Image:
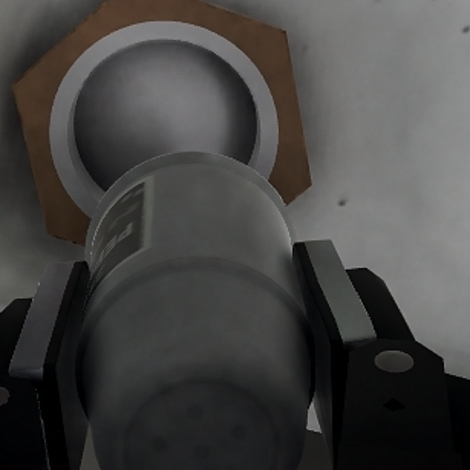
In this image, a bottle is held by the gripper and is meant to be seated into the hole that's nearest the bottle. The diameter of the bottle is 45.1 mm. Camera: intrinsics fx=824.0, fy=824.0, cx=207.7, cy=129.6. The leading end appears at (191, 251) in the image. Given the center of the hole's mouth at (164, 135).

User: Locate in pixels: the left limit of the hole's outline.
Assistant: (67, 136)
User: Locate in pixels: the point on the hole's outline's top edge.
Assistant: (163, 39)
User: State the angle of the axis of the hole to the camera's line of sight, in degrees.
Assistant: 12 deg
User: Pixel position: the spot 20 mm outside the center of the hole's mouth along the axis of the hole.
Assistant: (161, 155)
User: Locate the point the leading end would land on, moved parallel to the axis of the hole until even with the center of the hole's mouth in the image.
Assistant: (191, 217)
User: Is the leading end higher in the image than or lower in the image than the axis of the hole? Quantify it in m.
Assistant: Lower, 0.0204 m
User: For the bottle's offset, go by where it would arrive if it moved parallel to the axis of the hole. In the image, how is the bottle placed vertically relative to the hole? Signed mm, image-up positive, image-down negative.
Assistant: -20.4 mm
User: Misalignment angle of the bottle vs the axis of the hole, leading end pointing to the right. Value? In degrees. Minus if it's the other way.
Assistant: -1
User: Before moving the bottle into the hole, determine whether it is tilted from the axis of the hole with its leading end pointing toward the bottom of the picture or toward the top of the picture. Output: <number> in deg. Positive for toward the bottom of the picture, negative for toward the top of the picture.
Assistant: 0
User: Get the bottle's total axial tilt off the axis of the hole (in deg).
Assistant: 1 deg
